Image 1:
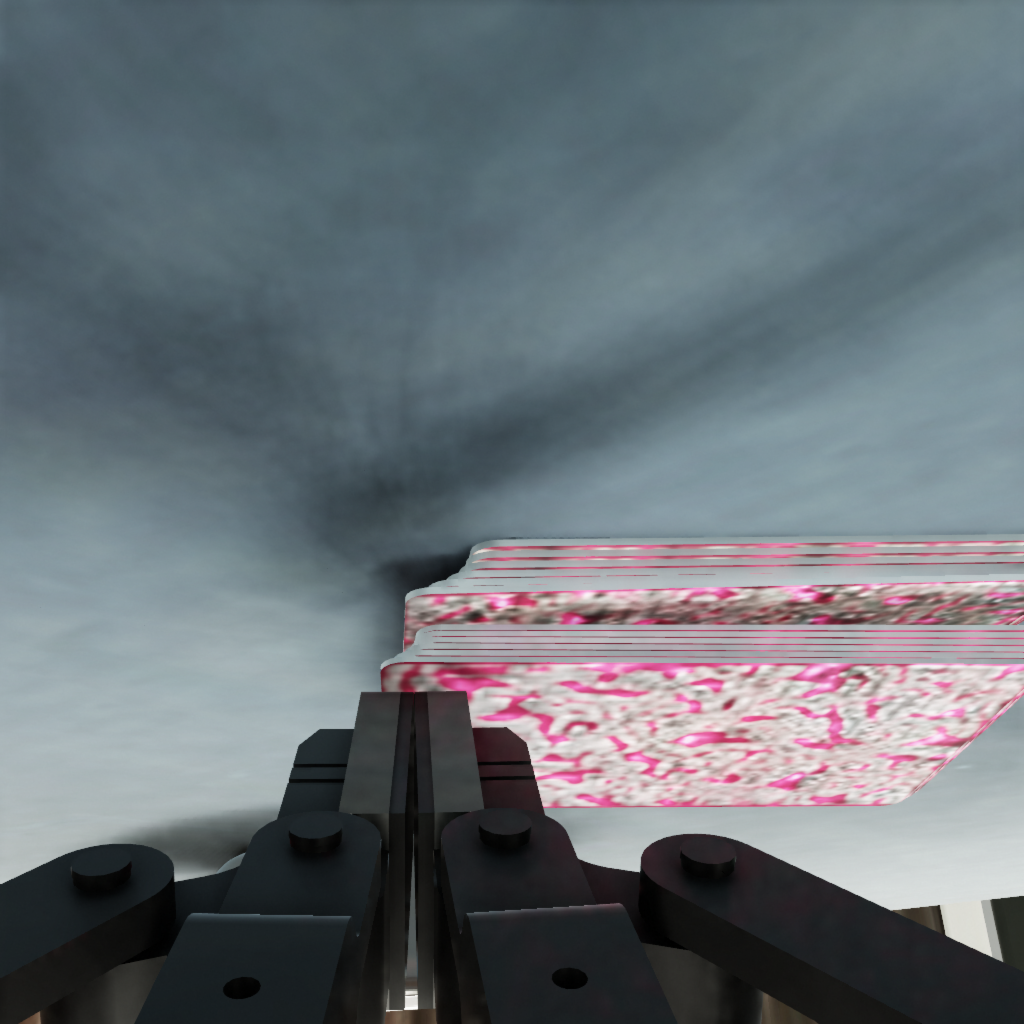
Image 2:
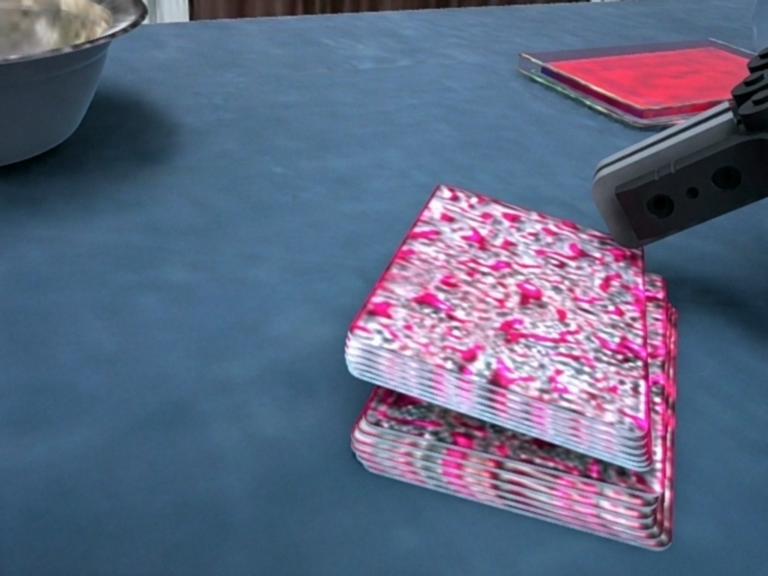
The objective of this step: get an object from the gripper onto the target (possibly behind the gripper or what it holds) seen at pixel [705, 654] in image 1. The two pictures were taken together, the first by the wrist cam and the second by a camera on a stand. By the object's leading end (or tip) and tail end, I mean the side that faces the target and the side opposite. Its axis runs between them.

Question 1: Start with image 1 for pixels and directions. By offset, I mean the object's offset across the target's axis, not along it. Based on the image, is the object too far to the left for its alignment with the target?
Yes
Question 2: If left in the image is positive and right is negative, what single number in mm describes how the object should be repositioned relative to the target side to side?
-0.8 mm
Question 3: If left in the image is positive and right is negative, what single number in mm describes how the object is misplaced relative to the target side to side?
+0.8 mm
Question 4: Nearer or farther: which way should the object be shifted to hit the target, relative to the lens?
Nearer
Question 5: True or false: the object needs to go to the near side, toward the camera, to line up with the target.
True
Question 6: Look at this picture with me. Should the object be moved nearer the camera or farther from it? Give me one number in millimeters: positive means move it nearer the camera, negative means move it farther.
+4.9 mm
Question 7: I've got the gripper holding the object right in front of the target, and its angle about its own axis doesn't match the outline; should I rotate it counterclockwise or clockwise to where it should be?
Rotate it 2° clockwise.
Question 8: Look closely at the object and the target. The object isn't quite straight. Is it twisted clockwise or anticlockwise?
anticlockwise
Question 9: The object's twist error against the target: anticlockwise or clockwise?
The twist error is anticlockwise.
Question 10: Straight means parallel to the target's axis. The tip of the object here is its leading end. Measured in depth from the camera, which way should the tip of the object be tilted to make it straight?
Toward the camera
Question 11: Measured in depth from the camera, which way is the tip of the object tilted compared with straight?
Away from the camera
